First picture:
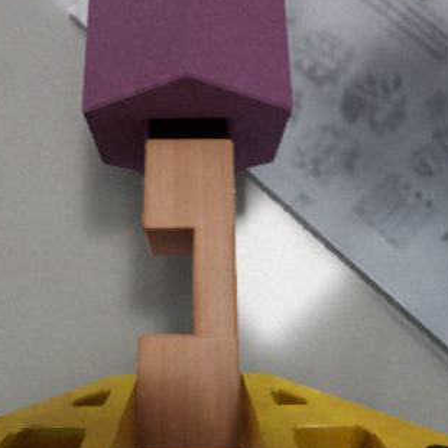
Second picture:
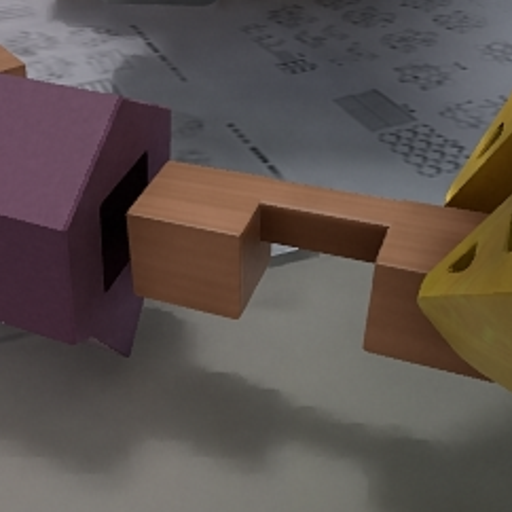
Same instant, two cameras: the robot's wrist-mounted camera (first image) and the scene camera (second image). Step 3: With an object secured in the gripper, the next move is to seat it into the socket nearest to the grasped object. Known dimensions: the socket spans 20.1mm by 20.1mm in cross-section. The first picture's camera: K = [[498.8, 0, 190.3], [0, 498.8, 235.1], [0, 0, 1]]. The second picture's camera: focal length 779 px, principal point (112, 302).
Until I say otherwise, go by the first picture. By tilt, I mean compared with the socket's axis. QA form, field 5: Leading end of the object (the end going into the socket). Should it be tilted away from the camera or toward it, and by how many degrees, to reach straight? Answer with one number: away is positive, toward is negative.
-3°
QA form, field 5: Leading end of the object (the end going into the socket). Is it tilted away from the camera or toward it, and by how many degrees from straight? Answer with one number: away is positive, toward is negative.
3°
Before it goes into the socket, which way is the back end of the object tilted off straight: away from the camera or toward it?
The back end is tilted 3° toward the camera.
